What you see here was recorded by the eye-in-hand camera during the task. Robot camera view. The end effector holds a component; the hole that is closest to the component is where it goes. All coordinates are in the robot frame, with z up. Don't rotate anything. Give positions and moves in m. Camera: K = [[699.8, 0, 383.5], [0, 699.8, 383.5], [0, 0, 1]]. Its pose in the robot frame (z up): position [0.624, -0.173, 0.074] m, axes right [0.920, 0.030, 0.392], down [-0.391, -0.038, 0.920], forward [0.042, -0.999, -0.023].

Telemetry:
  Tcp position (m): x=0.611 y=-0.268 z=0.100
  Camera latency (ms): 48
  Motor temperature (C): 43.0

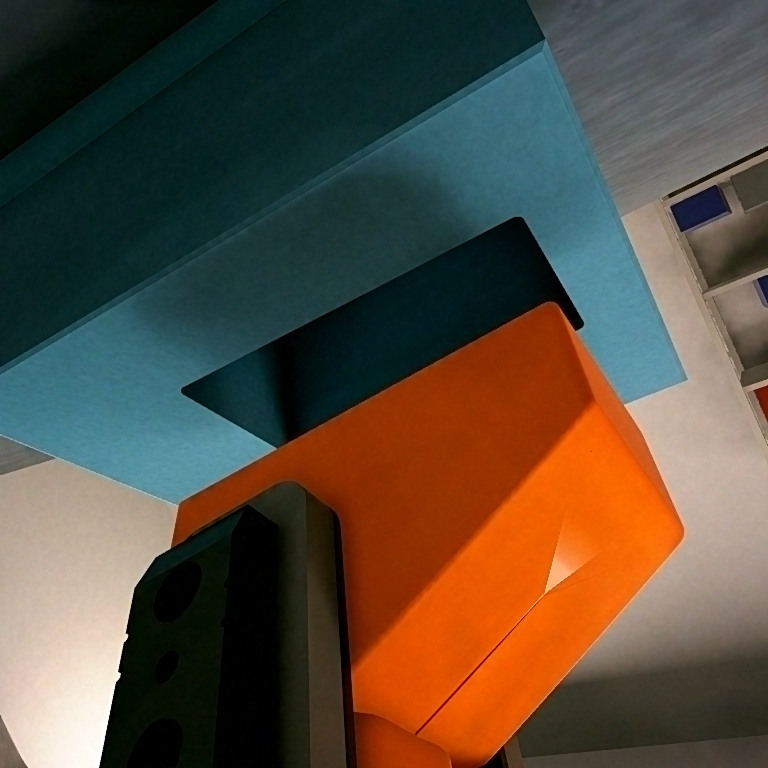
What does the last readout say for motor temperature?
43.0 C
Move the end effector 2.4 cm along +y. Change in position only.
x=0.000 y=0.024 z=0.000
